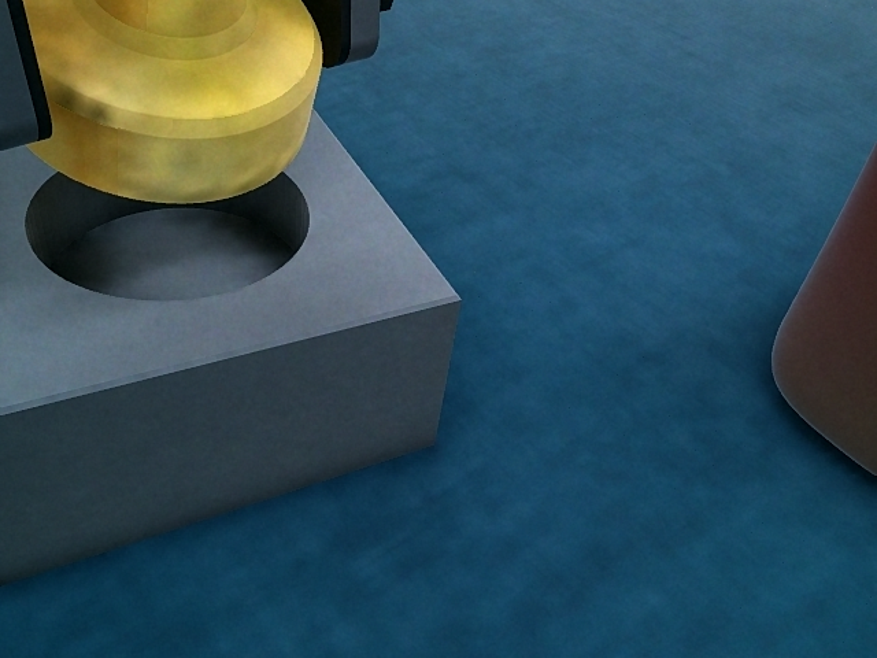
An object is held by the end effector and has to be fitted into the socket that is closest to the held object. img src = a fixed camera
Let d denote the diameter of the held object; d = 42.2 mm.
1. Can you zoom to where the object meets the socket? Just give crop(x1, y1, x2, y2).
crop(0, 0, 520, 520)
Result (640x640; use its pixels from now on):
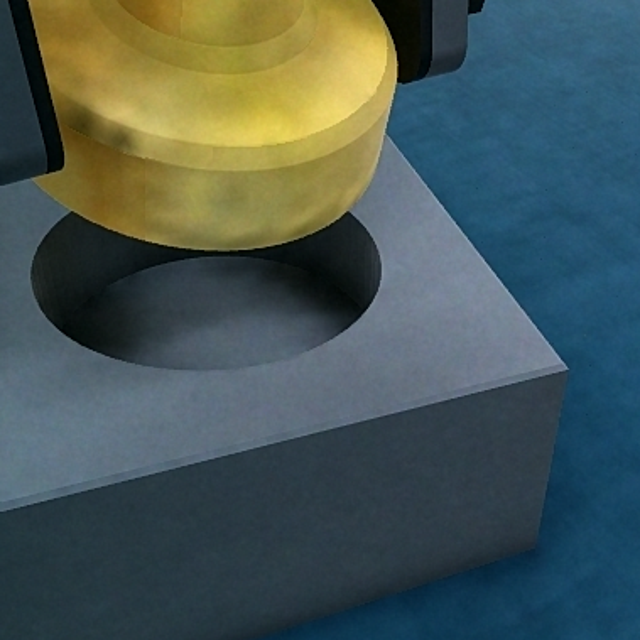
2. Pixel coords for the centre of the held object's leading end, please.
(199, 117)
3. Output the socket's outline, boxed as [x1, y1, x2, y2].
[31, 171, 380, 370]
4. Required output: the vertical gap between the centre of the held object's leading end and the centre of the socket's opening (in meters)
0.0203 m
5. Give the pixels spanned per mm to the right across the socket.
8.1
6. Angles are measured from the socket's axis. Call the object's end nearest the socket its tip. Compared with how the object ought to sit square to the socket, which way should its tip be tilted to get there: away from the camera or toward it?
Toward it
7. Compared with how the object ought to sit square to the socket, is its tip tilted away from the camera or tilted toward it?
Away from the camera
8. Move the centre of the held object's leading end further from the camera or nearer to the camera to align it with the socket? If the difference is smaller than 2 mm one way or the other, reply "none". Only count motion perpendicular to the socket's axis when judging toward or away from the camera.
none
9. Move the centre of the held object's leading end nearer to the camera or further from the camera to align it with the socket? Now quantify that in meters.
further, 0.0003 m
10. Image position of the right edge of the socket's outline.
(381, 251)
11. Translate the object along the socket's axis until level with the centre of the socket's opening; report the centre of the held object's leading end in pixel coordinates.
(212, 261)
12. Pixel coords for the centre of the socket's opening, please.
(213, 260)
